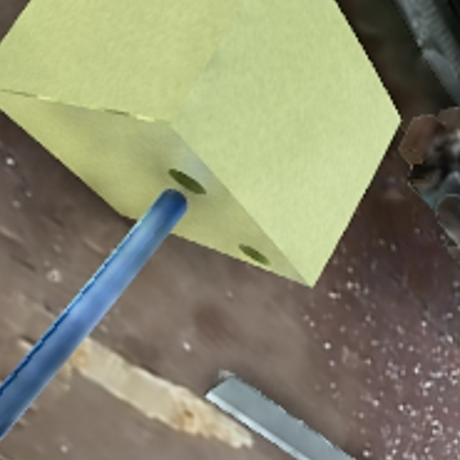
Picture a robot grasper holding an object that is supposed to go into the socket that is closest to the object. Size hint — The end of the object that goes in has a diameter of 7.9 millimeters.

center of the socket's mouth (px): (187, 182)
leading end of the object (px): (177, 197)
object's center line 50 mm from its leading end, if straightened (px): (74, 361)
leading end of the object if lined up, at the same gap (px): (180, 192)
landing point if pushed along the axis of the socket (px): (183, 187)

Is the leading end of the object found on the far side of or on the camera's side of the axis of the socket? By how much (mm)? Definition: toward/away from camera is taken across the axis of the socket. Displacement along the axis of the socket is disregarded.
Hard to tell from this view: somewhere between 2 mm to the camera's side and 9 mm to the far side. A closer look or another angle would help.

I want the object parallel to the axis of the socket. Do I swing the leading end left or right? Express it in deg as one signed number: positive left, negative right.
6

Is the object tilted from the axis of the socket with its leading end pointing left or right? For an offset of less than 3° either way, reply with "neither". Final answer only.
right

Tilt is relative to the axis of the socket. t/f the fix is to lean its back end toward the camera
false

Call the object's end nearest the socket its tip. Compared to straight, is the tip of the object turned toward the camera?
No
